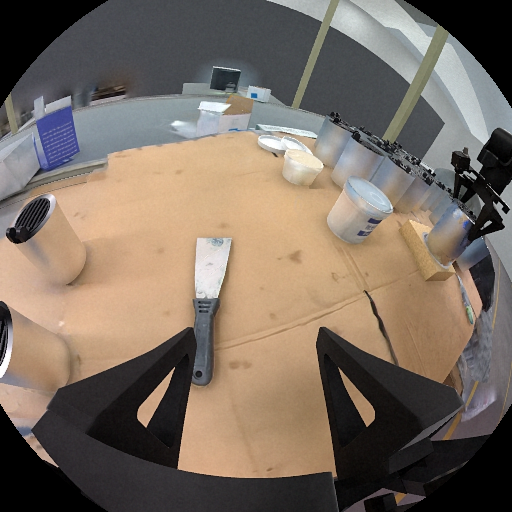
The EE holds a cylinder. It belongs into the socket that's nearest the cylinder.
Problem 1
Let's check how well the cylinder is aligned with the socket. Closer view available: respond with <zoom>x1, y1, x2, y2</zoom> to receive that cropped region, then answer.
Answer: <zoom>390, 190, 500, 300</zoom>
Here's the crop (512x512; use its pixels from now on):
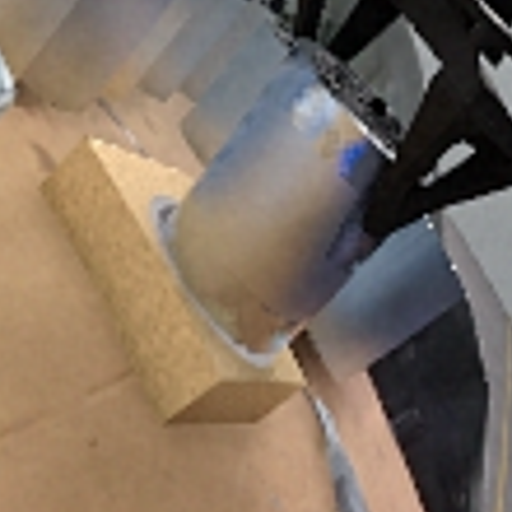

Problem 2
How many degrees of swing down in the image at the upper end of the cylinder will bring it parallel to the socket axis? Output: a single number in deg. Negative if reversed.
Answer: 5

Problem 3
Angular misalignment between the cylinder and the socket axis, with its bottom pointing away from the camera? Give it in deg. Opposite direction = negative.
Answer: 7

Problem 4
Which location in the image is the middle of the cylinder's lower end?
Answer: x=227, y=280

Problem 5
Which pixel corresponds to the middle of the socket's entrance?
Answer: x=215, y=277

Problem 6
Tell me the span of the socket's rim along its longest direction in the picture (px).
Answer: 175

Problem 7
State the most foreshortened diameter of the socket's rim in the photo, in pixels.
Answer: 51

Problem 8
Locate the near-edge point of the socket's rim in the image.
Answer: x=194, y=295

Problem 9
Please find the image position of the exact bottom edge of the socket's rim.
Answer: x=264, y=350

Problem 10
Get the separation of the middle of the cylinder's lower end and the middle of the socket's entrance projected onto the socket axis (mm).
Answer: 7.2

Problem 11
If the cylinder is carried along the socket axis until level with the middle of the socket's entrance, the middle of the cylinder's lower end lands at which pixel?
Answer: x=216, y=290

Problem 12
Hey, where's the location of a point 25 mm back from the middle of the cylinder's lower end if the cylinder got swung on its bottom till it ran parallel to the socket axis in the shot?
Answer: x=263, y=247
